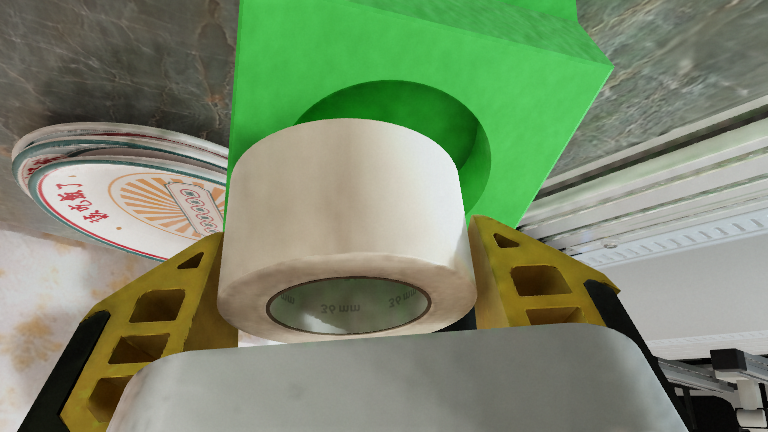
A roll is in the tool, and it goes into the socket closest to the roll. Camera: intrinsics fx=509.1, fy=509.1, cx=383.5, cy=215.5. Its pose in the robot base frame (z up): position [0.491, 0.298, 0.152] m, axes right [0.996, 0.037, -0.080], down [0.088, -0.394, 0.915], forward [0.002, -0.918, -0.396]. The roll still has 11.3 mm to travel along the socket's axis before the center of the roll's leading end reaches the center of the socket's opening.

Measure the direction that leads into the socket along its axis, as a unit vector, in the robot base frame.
[-0.12, -0.40, -0.91]
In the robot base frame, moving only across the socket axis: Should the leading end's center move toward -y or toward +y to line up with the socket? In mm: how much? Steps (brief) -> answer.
Move to the right ≈ 12.4 mm, along [0.99, 0.03, -0.15]
Move further from the camera ≈ 3.7 mm, along [0.09, -0.92, 0.39]
y: 12.4 × 0.03 + 3.7 × -0.92 = -3.0 mm
=> 3.0 mm -y
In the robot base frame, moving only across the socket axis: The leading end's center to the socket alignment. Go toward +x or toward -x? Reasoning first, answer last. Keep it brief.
Move to the right ≈ 12.4 mm, along [0.99, 0.03, -0.15]
Move further from the camera ≈ 3.7 mm, along [0.09, -0.92, 0.39]
x: 12.4 × 0.99 + 3.7 × 0.09 = 12.6 mm
=> +x
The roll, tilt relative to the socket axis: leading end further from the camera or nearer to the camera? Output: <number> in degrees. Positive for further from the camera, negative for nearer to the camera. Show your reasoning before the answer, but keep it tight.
Leading end at [346, 192]
30 mm back along its center line: [349, 286]
If it were straight, that would be at [347, 269]
The difference has a component of 20.7 px further from the camera
At about 2.48 px/mm, that's 20.7 / 2.48 = 8.3 mm
Its back end leans asin(8.3 / 30) = 16° that way, so its leading end points nearer to the camera
=> -16
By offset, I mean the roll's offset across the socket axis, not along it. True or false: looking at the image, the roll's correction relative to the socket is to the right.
True
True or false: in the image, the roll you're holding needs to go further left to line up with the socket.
False
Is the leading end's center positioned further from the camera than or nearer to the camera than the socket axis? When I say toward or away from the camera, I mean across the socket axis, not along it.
nearer
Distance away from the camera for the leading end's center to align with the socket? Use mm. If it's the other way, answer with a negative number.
3.7
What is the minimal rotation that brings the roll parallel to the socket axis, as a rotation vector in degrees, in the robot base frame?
[-16, 0, 2]
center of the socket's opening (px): [386, 175]
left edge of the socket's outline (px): [280, 182]
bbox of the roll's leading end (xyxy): [230, 117, 457, 243]
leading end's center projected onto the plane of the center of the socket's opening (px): [346, 169]
